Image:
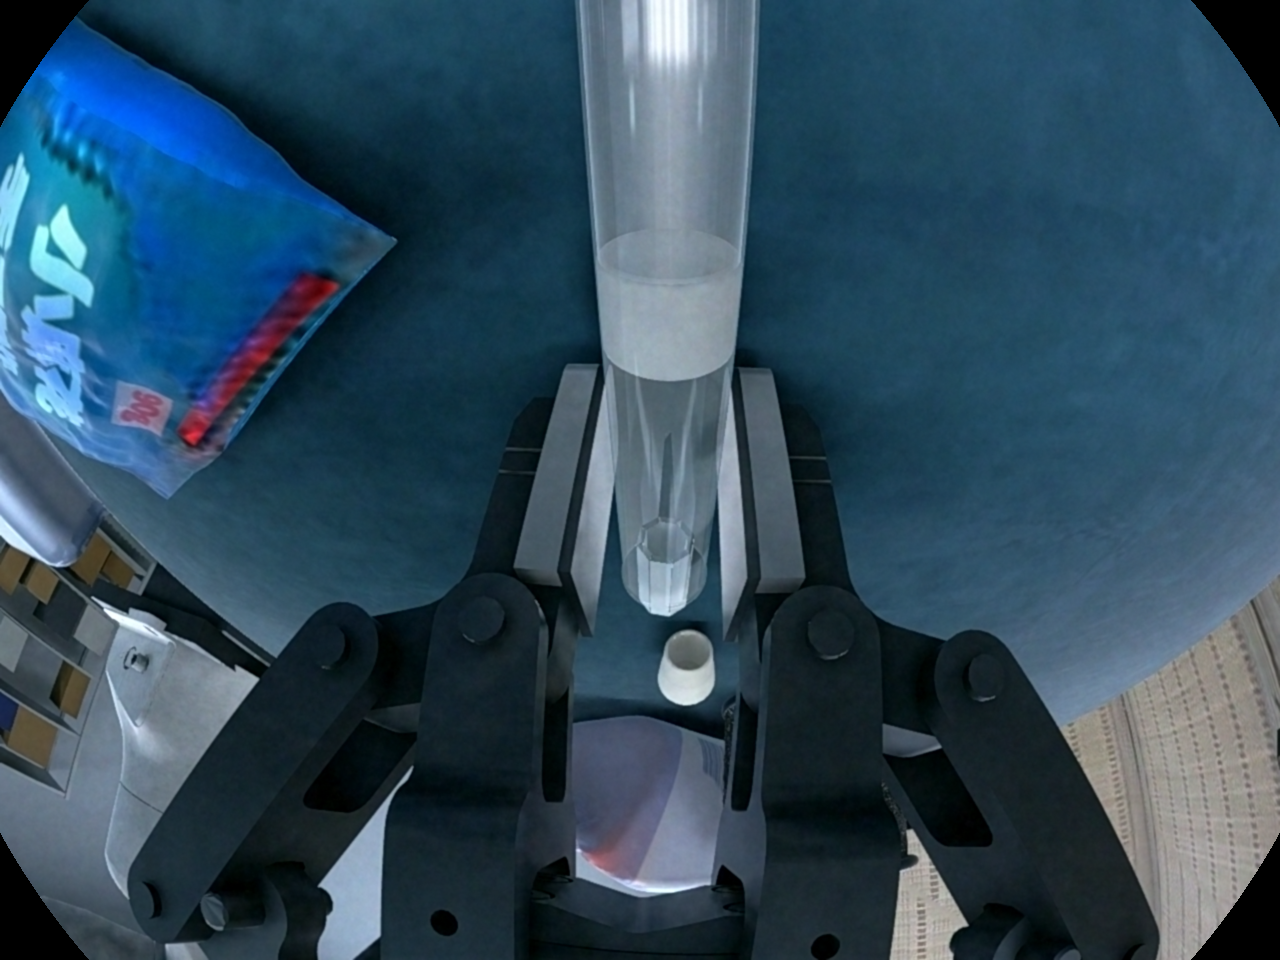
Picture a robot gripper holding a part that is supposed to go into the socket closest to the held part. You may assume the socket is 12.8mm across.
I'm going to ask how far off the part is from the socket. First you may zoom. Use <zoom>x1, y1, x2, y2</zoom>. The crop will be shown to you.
<zoom>540, 470, 790, 720</zoom>
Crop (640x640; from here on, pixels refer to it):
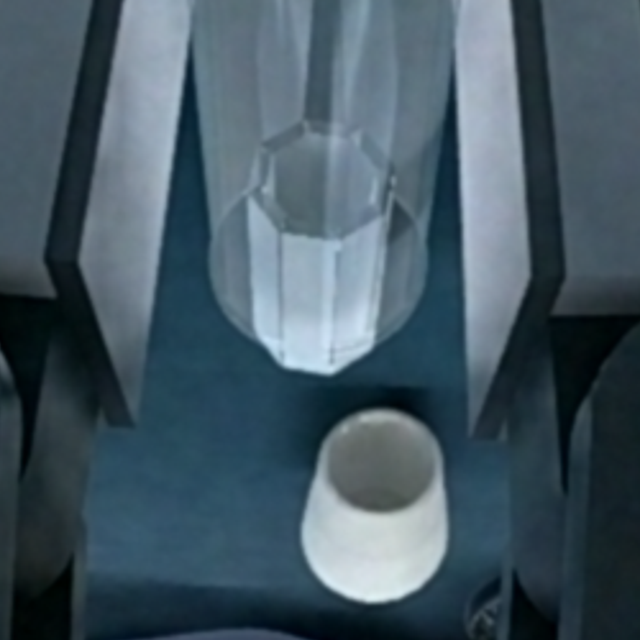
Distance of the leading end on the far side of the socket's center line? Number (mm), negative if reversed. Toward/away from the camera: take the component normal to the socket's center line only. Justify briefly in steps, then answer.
Leading end at (317, 318), socket at (380, 461)
Gap along the axis ≈ 32.6 mm
Pushed straight in, it lands at (320, 448)
Its miss has a component of 12.1 px farther from the camera
Scale that way ≈ 7.67 px/mm
Offset = 12.1 / 7.67 = 1.6 mm
Answer: 1.6
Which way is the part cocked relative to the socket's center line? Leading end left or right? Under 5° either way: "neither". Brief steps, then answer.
Leading end at (317, 318)
30 mm back along its center line: (321, 137)
If it were straight, that would be at (312, 133)
The difference has a component of 9.8 px right
At about 12.79 px/mm, that's 9.8 / 12.79 = 0.8 mm
Its rear end leans asin(0.8 / 30) = 2° that way, so its leading end points left
Answer: neither
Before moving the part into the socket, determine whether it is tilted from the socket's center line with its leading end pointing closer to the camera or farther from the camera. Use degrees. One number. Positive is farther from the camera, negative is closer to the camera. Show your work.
If it were straight, the part would be seen about 29° from end-on
It's seen about 28° from end-on
Its rear end leans 29 - 28 = 1° closer to the camera, so its leading end points farther from the camera
Answer: 1
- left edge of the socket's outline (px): (325, 460)
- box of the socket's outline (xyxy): [327, 413, 435, 512]
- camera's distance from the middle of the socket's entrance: 15.5 cm
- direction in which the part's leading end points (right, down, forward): [0.03, 0.66, 0.75]
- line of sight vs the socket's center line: 22°
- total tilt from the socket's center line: 2°
